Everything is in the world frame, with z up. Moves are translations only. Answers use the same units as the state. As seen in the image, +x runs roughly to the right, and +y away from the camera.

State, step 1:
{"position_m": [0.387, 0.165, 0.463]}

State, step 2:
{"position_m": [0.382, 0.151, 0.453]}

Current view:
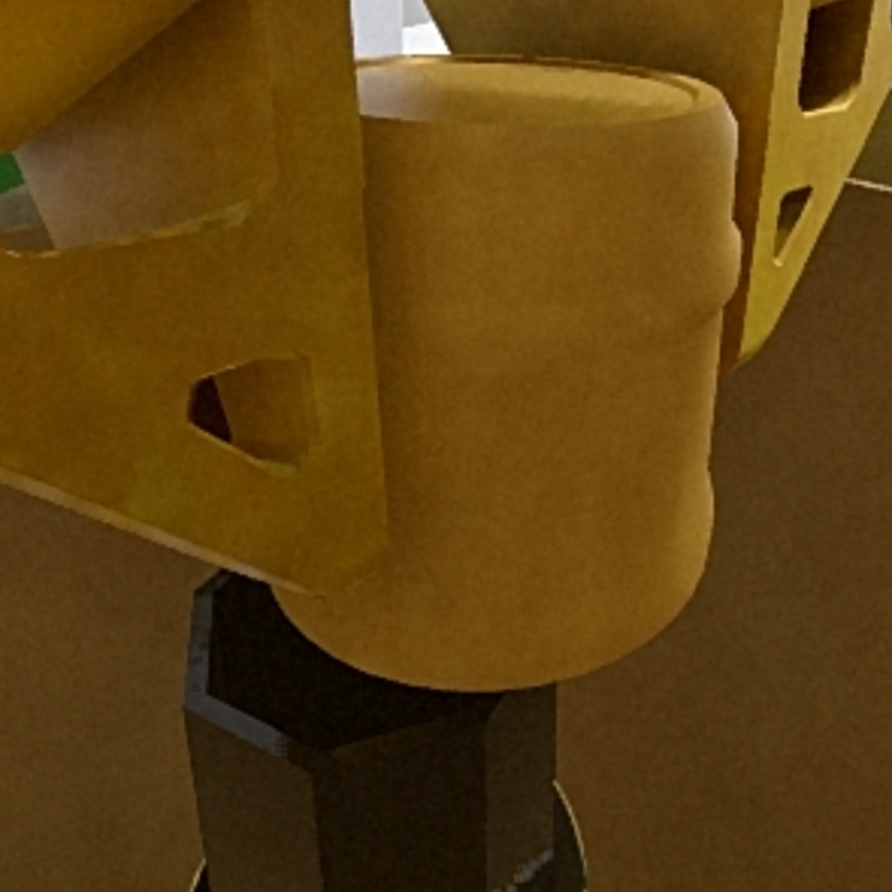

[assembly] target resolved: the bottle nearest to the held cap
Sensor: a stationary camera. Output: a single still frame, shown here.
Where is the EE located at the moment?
[0.382, 0.151, 0.453]
